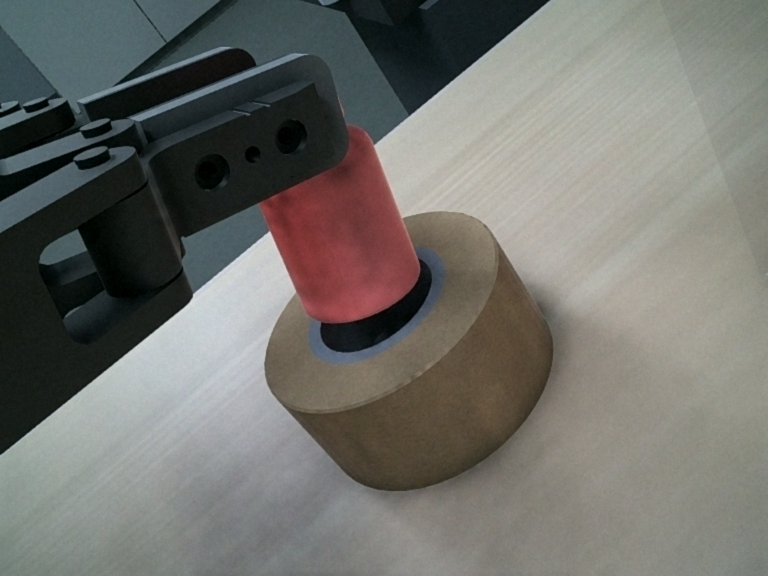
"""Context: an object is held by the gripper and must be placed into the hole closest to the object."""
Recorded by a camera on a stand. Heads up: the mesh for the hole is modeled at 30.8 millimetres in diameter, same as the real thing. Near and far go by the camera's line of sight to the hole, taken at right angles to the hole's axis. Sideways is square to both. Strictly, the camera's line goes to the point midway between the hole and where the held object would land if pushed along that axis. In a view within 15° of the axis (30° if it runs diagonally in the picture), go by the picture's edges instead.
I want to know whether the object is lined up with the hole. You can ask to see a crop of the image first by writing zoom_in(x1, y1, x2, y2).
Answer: zoom_in(240, 130, 500, 390)
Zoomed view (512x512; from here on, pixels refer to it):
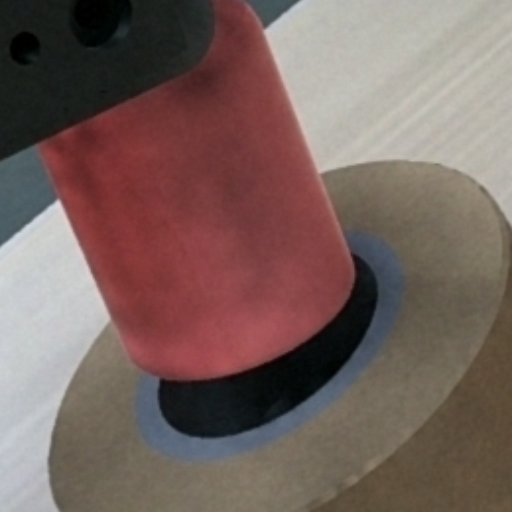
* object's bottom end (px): (241, 311)
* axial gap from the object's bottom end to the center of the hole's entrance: 5 mm
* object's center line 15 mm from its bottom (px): (197, 204)
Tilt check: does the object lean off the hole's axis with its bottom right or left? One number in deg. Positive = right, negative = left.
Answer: -13
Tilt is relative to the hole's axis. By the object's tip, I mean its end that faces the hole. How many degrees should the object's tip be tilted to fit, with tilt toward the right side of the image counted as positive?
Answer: 13°
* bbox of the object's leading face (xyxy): [127, 245, 356, 384]
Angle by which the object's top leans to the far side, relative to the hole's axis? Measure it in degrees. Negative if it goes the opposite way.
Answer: 3
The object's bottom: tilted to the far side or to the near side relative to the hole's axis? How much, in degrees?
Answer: 3° to the near side
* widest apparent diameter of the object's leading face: 244 px
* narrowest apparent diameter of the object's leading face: 112 px
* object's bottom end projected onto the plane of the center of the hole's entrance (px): (265, 342)
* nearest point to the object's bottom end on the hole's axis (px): (241, 309)
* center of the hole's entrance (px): (265, 340)
